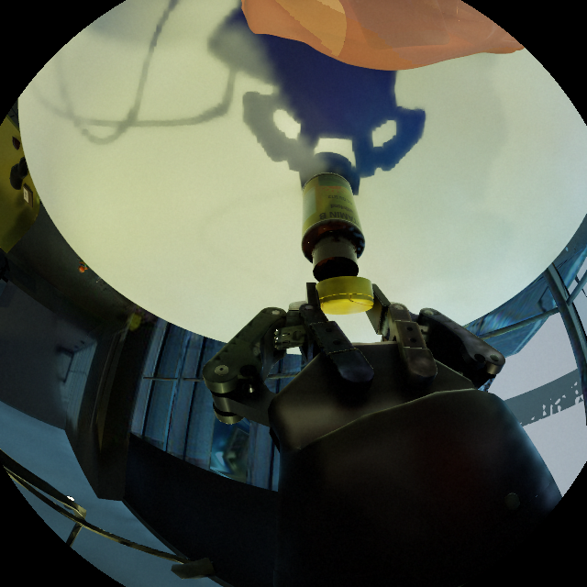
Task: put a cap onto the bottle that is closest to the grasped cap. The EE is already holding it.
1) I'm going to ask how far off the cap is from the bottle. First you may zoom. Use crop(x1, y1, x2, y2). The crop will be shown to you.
crop(270, 240, 380, 350)
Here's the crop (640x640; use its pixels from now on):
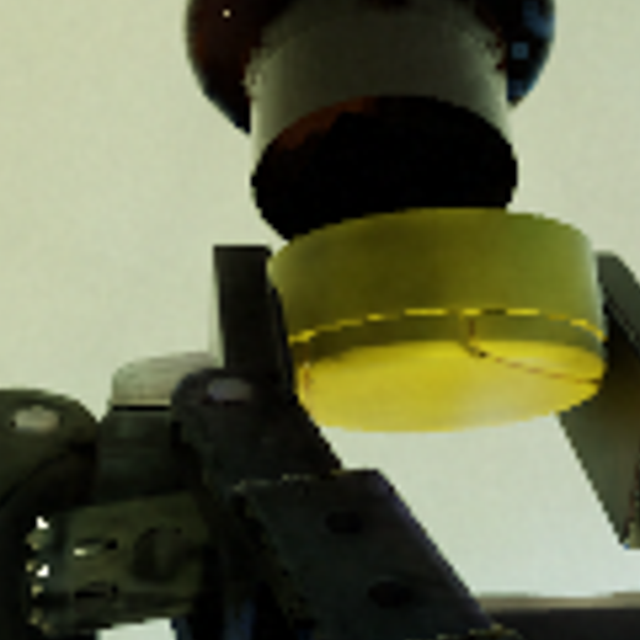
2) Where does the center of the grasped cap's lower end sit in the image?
[429, 264]
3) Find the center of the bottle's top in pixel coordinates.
[385, 186]
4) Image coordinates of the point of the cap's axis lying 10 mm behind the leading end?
[435, 346]
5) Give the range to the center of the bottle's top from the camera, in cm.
16.2 cm
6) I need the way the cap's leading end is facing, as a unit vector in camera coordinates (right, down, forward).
[0.00, -0.96, 0.27]
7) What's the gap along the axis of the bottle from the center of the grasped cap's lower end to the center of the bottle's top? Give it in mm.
7.7 mm
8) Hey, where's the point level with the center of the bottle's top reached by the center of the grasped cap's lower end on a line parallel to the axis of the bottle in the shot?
[424, 214]
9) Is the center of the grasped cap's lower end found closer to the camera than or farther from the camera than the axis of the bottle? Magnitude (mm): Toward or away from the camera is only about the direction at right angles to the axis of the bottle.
6.2 mm farther
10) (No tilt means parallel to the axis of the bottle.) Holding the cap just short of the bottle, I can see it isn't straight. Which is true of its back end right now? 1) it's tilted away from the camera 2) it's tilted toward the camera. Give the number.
1
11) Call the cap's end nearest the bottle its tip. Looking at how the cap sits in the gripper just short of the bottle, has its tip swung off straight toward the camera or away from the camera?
Its tip has swung 18.0° toward the camera.
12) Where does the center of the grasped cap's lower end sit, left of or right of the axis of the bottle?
right
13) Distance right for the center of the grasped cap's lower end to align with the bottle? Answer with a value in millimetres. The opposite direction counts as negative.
-4.4
